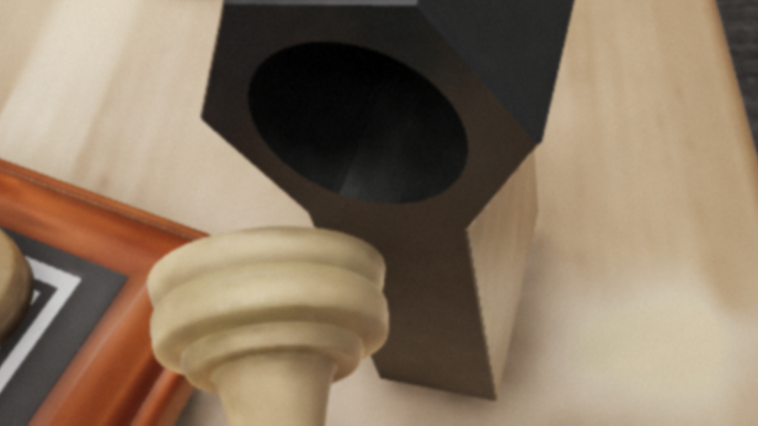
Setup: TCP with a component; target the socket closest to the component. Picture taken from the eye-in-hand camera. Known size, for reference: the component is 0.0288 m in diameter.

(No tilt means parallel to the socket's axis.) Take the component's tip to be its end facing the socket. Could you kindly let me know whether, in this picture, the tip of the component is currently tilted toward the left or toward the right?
The tip is tilted toward the left.
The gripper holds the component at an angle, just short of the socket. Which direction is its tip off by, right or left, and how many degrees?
Left, 25.4 degrees
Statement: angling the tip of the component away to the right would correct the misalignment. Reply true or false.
true
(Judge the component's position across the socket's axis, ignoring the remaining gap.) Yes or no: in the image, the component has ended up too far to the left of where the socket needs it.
Yes
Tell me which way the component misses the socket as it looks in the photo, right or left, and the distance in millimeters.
Left, 3 millimeters
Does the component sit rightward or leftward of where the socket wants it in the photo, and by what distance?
Leftward, 3 mm
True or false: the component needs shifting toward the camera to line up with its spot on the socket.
True
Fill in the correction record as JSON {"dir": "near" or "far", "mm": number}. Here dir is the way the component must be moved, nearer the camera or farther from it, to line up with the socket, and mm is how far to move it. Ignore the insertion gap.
{"dir": "near", "mm": 3}
